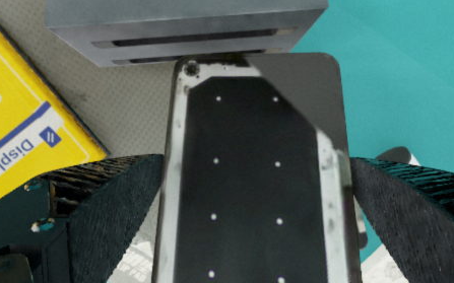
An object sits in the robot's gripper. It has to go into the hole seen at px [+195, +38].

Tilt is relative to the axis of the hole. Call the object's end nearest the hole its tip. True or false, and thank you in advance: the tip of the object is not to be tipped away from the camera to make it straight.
True
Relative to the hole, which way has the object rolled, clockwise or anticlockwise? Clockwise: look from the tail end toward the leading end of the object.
Anticlockwise
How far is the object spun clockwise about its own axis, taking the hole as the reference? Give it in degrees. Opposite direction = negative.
-9
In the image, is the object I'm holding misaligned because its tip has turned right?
Yes
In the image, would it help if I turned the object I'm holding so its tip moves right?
No
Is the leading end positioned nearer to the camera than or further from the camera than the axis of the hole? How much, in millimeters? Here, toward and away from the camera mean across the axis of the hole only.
2 mm nearer
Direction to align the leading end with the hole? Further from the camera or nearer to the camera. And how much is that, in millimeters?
2 mm further
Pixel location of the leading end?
(253, 54)
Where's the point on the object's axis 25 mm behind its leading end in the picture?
(253, 104)
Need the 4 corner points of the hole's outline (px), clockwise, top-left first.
(110, 41), (278, 28), (275, 35), (115, 46)
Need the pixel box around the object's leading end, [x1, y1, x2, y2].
[184, 51, 328, 57]
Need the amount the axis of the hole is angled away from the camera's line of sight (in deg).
70
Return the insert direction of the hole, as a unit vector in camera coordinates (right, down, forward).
[-0.08, -0.97, 0.21]
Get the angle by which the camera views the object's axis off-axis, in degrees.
64
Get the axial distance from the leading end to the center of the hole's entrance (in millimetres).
12
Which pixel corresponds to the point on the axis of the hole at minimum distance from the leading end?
(197, 61)
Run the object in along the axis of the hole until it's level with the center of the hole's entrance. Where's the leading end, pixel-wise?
(250, 31)
